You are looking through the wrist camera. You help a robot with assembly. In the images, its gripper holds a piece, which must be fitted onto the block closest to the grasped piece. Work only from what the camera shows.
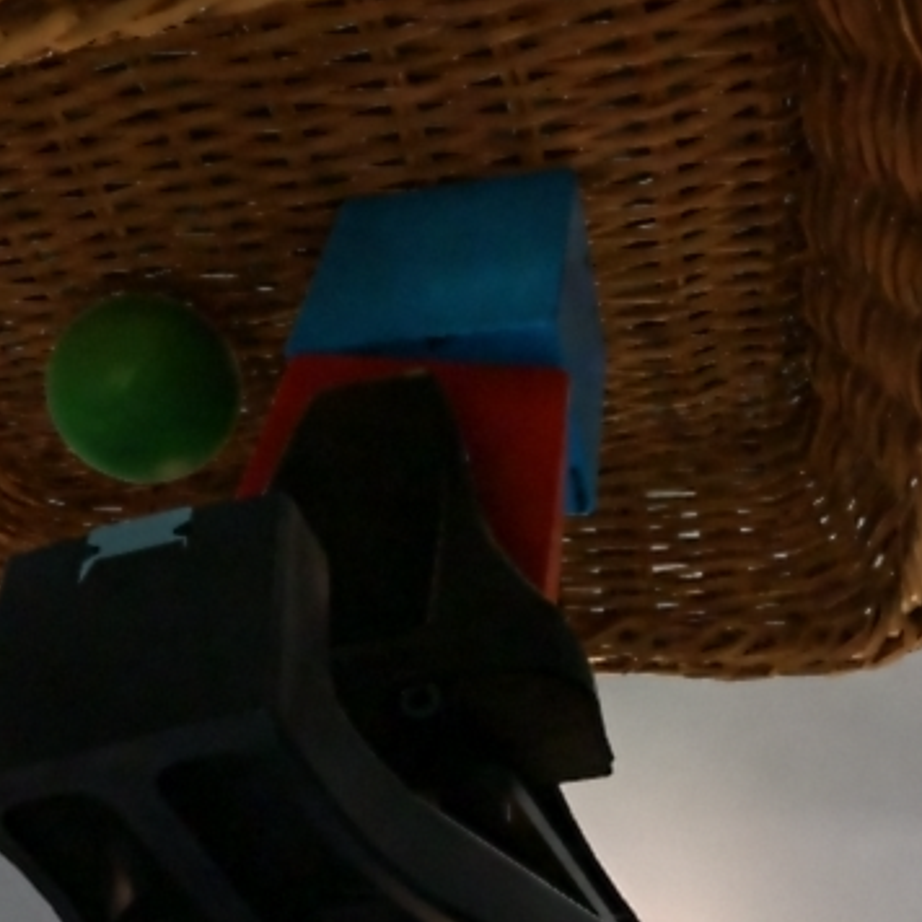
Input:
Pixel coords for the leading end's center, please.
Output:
(437,454)

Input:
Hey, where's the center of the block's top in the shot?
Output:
(447,439)

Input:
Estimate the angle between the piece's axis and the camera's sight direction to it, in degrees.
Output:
48

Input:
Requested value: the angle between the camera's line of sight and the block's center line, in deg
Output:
47

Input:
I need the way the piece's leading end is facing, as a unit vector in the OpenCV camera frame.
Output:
[0.16, -0.76, 0.63]

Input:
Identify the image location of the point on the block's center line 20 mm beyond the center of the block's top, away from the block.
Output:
(431,519)

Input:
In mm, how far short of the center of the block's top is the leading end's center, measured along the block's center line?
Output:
1.5 mm

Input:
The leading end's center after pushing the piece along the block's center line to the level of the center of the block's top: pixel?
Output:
(438,448)

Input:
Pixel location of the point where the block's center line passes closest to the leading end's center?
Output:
(446,445)

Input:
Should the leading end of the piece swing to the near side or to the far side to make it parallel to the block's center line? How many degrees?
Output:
0°

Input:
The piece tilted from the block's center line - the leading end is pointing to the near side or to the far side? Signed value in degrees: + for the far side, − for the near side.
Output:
0

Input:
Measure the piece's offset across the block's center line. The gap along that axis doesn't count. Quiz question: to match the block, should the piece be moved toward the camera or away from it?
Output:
Toward it

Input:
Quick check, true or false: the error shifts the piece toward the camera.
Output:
False

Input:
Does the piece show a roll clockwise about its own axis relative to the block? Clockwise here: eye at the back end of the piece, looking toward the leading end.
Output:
yes
